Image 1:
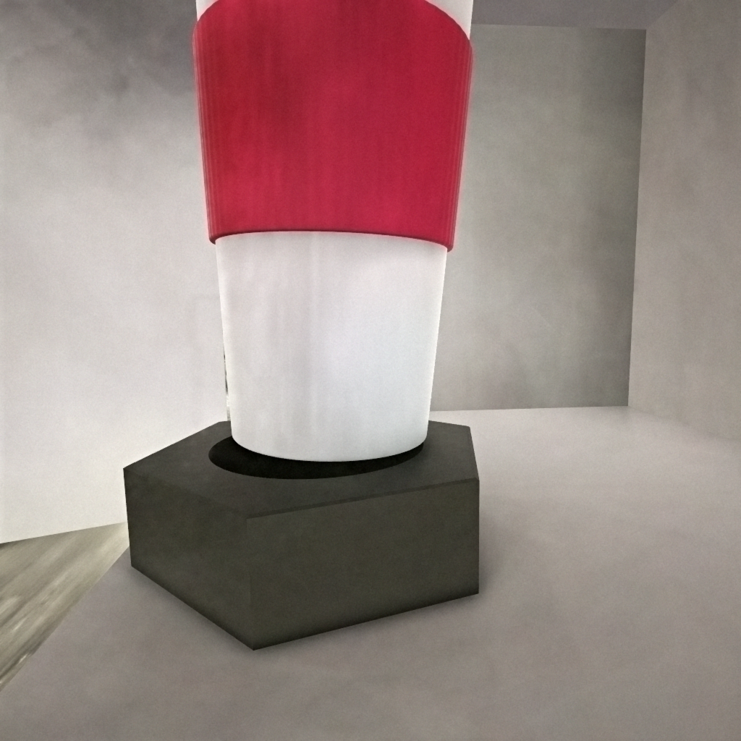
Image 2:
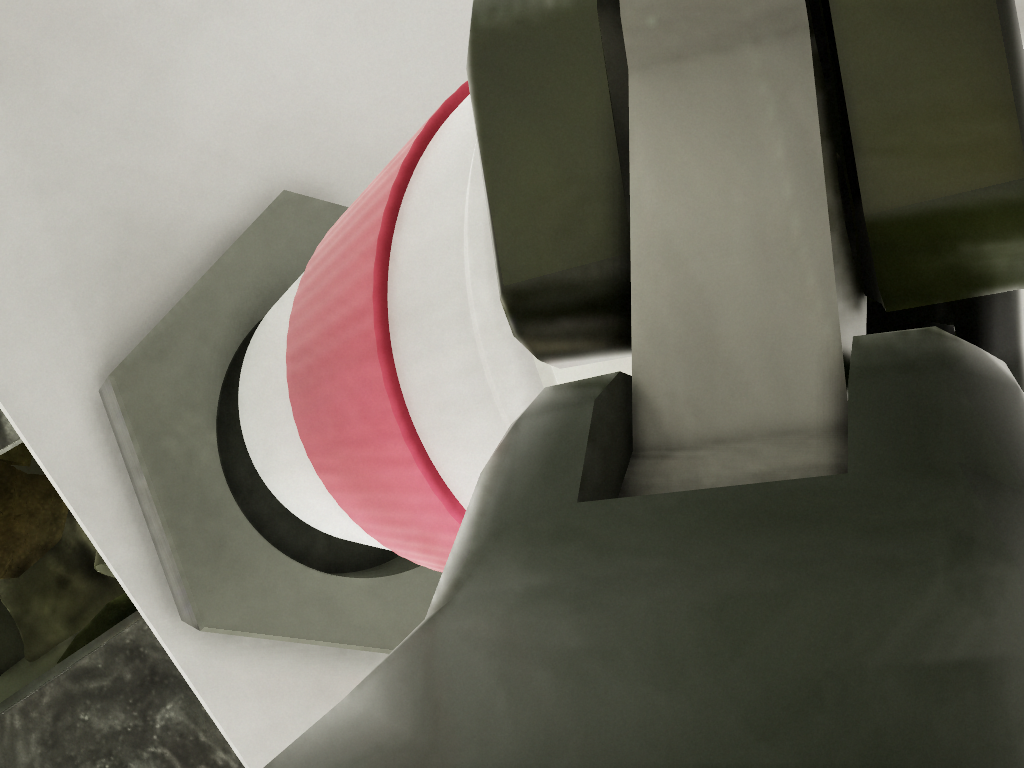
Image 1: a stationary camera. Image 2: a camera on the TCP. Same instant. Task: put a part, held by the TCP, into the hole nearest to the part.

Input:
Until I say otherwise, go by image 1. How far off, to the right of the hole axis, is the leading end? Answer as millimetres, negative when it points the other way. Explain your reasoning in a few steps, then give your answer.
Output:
Leading end at [330, 431], hole at [318, 443]
Gap along the axis ≈ 2.9 mm
Pushed straight in, it lands at [331, 439]
Its miss has a component of 12.8 px to the right
Scale that way ≈ 2.87 px/mm
Offset = 12.8 / 2.87 = 4.5 mm
Final answer: +4.5

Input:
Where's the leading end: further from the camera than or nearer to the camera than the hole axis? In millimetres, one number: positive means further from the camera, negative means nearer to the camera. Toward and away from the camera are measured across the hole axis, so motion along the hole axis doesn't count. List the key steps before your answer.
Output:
Image 1: leading end at [330, 431], hole at [318, 443]
Image 2: leading end at [377, 402], hole at [368, 426]
Let g be the gap along the axis, d the offset away from image 1's camera, and s the offset to the right in image 1
s ≈ 4.5 mm
In image 1 it looks 3.8 mm out along the axis: 0.97 g + 0.26 d = 3.8
In image 2 it looks -5.1 mm across the axis (down is positive): -0.94 d - 0.34 s = -5.1
Solving: g = 2.9 mm, d = 3.8 mm
Final answer: +3.8

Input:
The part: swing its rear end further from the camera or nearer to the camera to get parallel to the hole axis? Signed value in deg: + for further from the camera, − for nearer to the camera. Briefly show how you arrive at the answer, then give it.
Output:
If it were straight, the part would be seen about 76° from end-on
It's seen about 75° from end-on
Its rear end leans 76 - 75 = 1° nearer to the camera, so its leading end points further from the camera
Final answer: +1

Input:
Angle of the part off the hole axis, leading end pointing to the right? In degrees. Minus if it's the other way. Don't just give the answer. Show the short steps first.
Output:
Leading end at [330, 431]
50 mm back along its center line: [332, 289]
If it were straight, that would be at [326, 289]
The difference has a component of 6.3 px to the right
At about 2.94 px/mm, that's 6.3 / 2.94 = 2.1 mm
Its rear end leans asin(2.1 / 50) = 2° that way, so its leading end points to the left
Final answer: -2
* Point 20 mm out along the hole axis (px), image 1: [316, 386]
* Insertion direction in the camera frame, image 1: [0.02, 0.99, 0.12]
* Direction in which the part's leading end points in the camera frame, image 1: [-0.02, 0.99, 0.13]
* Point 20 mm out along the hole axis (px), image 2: [393, 420]
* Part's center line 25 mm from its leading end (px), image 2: [415, 390]
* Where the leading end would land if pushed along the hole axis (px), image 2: [374, 403]
